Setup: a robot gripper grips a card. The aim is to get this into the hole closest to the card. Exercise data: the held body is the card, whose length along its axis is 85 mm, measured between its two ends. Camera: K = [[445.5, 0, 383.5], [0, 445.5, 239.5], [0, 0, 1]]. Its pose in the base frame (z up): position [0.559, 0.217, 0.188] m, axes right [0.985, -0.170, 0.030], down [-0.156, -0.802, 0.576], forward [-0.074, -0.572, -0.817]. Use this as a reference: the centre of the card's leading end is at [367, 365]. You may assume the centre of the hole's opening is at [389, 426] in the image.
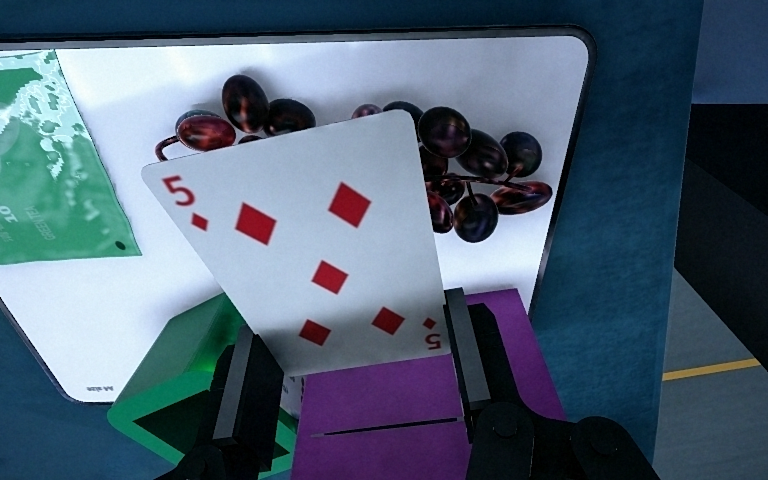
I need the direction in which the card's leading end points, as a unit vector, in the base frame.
[0.04, -0.99, -0.14]
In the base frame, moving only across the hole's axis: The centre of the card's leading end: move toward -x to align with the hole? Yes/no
yes
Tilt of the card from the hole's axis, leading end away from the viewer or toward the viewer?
away
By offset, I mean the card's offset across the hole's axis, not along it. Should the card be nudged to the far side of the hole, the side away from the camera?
Yes
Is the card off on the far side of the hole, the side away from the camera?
No
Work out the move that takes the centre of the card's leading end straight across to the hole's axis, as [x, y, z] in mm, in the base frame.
[-1.9, 0.0, -13.8]
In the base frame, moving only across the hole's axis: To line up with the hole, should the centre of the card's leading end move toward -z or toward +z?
-z
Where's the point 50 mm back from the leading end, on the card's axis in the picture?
[322, 260]
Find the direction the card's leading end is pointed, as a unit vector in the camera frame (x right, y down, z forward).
[0.20, 0.71, 0.68]
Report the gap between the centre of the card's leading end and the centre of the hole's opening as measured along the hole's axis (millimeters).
57.4 mm
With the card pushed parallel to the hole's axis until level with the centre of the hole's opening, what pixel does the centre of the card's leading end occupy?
[395, 457]
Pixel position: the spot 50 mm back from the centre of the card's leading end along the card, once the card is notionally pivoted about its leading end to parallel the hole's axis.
[331, 241]
